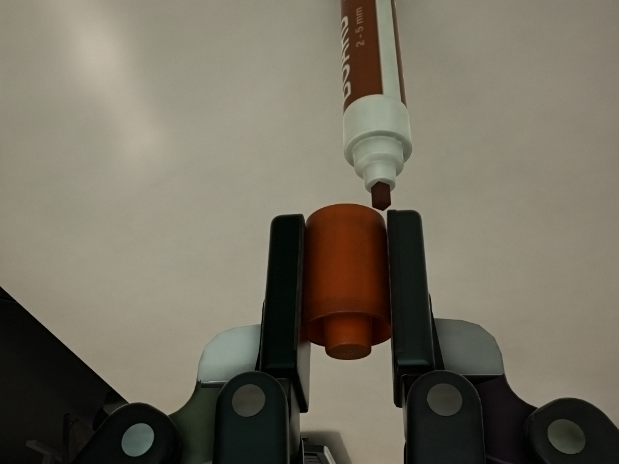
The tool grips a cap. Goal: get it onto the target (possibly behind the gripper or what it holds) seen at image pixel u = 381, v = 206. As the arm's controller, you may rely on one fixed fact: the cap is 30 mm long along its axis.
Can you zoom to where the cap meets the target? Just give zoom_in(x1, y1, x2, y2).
zoom_in(220, 150, 460, 390)
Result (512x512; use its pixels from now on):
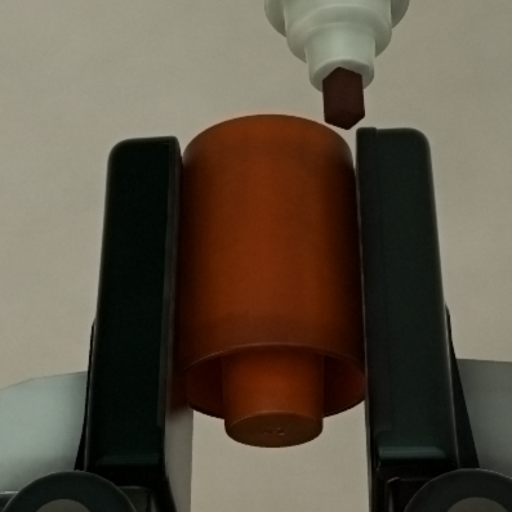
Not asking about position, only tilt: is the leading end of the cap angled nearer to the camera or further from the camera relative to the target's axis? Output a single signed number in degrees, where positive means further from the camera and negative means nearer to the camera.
0
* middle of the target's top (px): (344, 120)
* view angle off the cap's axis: 58°
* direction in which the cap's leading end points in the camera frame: [0.01, -0.85, 0.53]
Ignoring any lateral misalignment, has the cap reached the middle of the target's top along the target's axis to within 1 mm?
no
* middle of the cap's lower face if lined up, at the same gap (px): (350, 200)
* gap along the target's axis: 1.08 cm
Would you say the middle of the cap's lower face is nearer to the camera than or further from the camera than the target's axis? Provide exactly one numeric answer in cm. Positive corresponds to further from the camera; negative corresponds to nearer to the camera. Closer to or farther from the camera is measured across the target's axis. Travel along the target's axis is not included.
-0.91
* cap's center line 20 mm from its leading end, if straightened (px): (271, 332)
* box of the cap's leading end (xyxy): [180, 112, 352, 204]
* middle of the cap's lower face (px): (266, 160)
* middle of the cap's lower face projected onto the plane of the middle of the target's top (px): (264, 78)
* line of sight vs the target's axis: 56°
